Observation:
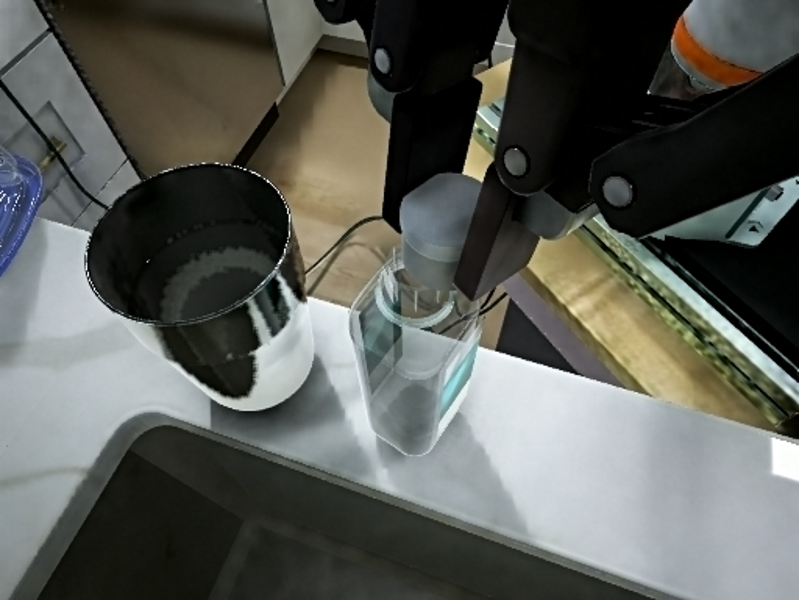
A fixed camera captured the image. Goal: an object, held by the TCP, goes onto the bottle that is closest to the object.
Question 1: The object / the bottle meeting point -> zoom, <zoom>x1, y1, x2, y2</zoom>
<zoom>350, 170, 590, 410</zoom>
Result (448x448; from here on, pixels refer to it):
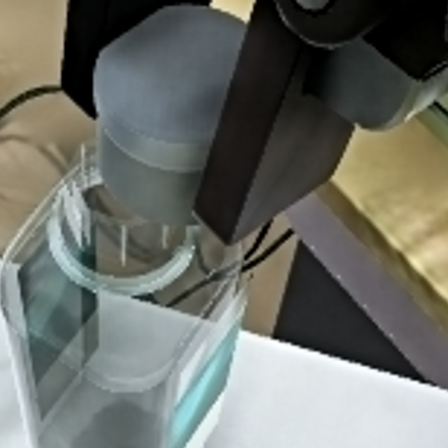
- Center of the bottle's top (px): [123, 176]
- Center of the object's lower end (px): [178, 158]
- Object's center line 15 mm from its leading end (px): [183, 90]
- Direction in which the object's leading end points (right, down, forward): [0.03, 0.51, 0.86]
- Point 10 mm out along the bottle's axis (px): [124, 134]
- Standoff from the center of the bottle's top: 6.2 mm
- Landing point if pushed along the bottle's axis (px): [176, 183]
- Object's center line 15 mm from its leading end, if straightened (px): [185, 88]
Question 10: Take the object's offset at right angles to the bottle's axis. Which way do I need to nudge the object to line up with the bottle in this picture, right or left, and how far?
Left, 7.8 mm
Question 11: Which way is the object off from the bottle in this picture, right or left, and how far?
Right, 7.8 mm
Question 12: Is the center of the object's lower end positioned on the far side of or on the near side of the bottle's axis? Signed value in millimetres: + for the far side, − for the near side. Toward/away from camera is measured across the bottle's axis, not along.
-0.7
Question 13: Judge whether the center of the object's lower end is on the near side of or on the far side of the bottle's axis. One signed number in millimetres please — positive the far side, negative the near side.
-0.7
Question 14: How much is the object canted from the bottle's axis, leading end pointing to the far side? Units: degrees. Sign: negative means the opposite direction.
0.9
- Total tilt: 1.2°
